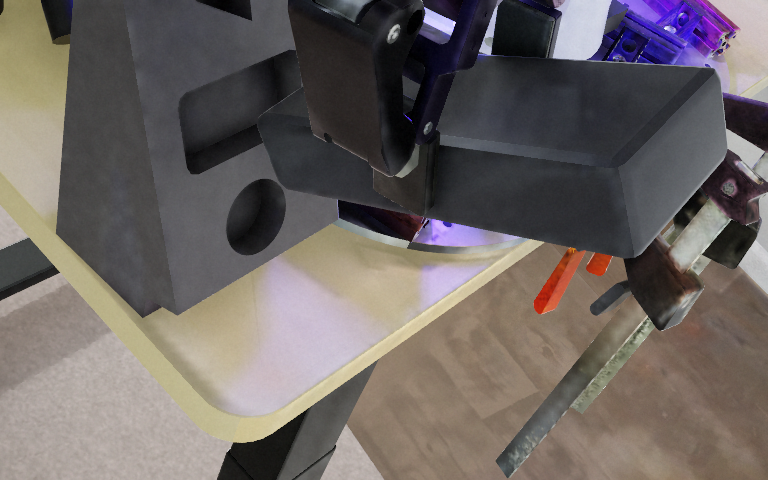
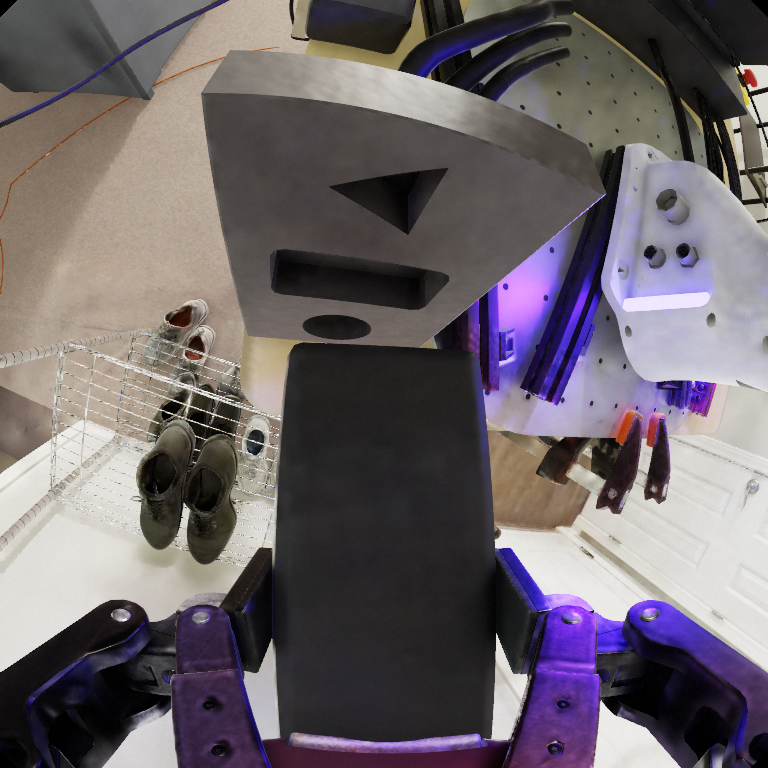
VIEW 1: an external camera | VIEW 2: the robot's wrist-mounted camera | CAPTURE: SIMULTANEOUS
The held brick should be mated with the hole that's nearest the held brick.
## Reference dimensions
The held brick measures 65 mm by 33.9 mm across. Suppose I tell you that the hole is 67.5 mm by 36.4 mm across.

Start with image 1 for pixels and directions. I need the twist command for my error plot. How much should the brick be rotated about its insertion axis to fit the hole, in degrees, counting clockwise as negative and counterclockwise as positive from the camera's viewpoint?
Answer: -9°
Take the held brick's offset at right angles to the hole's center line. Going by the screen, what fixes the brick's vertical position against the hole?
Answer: Bring it lower
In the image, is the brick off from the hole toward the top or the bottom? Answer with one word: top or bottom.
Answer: top
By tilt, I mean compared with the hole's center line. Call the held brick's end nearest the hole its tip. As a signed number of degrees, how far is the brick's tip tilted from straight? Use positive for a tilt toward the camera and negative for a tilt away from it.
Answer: -7°
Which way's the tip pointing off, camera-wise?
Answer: Away from the camera.
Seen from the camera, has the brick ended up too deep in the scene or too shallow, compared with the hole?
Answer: Too deep
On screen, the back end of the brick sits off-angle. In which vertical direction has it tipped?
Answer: Up
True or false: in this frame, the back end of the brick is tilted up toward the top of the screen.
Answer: True
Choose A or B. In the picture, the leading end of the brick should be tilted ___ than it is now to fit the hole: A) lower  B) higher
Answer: B
